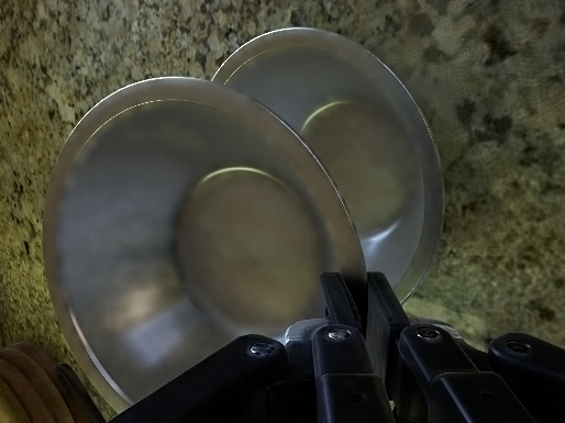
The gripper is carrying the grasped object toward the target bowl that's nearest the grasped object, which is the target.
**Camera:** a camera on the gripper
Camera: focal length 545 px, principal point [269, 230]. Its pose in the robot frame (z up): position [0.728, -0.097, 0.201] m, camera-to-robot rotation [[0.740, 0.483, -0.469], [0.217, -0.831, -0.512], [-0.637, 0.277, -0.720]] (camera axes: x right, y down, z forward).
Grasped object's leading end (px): [247, 251]
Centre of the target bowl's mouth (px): [295, 189]
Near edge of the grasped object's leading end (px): [320, 223]
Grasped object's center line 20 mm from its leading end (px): [221, 262]
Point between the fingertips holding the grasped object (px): [349, 300]
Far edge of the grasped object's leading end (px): [185, 275]
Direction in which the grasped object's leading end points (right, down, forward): [0.48, -0.19, 0.85]
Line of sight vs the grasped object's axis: 34 degrees
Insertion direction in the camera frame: [0.64, -0.28, 0.72]
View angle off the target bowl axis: 40 degrees
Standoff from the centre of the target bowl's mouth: 34.3 mm
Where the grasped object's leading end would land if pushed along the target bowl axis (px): [295, 229]
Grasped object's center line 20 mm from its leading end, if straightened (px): [214, 266]
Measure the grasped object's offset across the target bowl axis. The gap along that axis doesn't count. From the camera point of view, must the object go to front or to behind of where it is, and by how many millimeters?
To front, 9.7 mm
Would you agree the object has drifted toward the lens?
No
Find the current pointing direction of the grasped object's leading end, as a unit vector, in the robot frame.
[-0.13, -0.17, -0.98]
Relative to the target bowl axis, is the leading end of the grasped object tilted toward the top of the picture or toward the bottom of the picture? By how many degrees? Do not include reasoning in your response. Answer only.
1 degree down
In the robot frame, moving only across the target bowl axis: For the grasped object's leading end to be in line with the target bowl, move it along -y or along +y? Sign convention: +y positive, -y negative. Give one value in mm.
19.1
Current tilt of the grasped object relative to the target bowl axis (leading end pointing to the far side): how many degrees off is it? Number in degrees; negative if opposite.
13
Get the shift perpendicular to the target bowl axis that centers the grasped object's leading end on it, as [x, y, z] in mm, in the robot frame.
[-5.8, 19.1, 0.0]
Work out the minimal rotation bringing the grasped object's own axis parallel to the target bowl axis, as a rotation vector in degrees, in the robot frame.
[10, -8, 0]
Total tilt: 13 degrees
